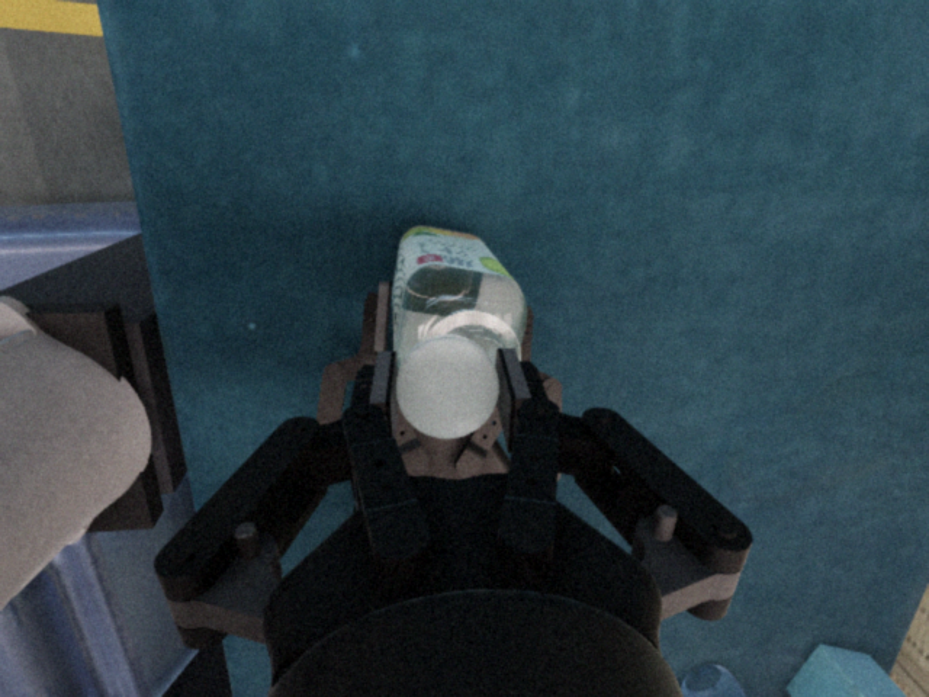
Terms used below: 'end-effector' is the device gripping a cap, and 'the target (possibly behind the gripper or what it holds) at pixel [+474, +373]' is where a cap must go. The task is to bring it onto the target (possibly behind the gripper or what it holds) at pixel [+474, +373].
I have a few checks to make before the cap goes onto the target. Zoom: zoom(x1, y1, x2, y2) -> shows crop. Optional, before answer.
zoom(310, 280, 590, 560)
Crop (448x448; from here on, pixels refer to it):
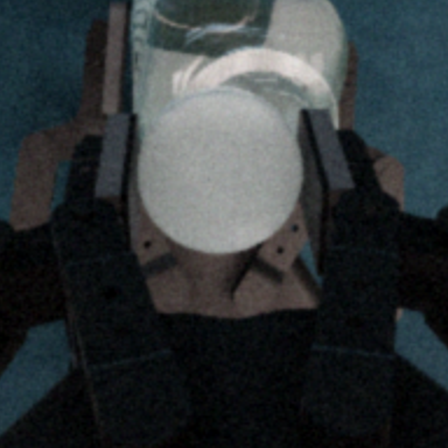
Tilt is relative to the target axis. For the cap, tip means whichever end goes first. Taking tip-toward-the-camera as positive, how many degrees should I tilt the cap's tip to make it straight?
15 degrees
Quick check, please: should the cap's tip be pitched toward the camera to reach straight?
Yes
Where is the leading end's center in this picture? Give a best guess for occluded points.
[218, 164]
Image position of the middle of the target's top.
[263, 149]
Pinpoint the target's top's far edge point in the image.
[278, 204]
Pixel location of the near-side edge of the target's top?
[248, 91]
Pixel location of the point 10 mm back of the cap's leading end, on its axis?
[220, 172]
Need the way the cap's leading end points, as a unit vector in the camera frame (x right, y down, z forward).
[-0.07, -0.12, 0.99]
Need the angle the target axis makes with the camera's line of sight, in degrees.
26
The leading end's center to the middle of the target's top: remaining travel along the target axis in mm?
5.7 mm
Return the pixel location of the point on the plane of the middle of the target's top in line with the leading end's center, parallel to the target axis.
[216, 155]
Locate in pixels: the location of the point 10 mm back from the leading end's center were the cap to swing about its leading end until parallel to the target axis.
[222, 183]
